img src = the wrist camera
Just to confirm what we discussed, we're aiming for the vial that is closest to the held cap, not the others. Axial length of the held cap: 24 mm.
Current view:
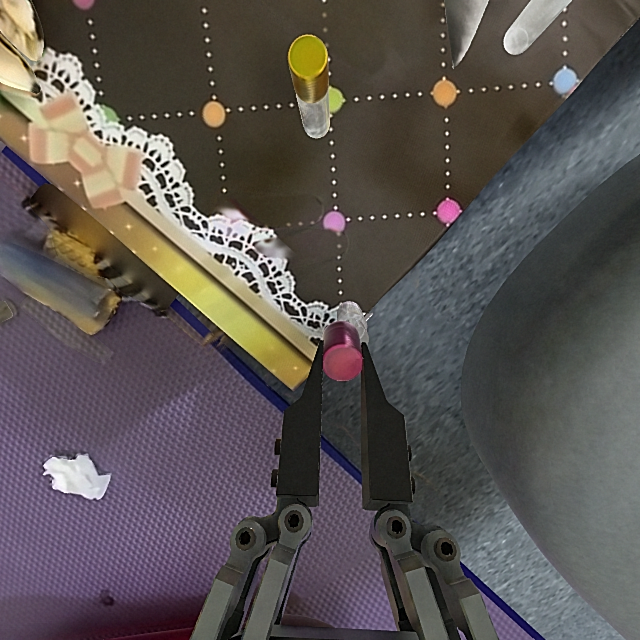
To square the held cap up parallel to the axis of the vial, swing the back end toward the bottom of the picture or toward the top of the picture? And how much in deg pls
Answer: 13.2° up
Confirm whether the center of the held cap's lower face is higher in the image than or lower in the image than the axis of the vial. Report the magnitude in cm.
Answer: 0.19 cm higher
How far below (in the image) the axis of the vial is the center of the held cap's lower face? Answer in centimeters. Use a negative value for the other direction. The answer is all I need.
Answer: -0.19
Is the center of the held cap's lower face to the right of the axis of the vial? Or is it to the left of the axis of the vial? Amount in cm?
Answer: 0.72 cm left
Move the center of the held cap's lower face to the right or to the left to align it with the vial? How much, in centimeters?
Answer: 0.72 cm right
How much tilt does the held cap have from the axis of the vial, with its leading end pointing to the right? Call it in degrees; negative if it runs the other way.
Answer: -0.6
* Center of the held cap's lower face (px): [340, 337]
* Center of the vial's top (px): [355, 338]
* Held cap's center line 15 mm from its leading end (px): [341, 353]
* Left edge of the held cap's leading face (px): [322, 337]
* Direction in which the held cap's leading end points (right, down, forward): [0.02, -0.39, 0.92]
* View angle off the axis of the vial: 13.6°
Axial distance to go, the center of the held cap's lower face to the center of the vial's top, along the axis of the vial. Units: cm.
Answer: Can't tell exactly from nearly end-on: about 0.00 to 1.30 cm. A look from the side would settle it.
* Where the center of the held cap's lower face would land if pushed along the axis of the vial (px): [340, 334]
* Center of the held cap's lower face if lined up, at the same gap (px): [356, 341]
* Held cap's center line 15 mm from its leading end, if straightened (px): [341, 345]
